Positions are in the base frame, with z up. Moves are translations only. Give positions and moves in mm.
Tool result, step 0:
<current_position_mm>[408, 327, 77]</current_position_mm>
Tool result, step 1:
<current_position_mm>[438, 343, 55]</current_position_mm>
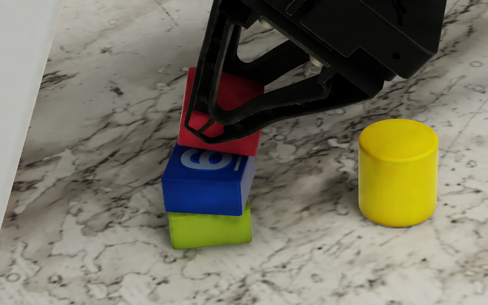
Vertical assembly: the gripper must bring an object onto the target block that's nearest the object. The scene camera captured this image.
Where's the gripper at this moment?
[438, 343, 55]
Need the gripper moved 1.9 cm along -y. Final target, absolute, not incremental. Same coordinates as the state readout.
[438, 324, 55]
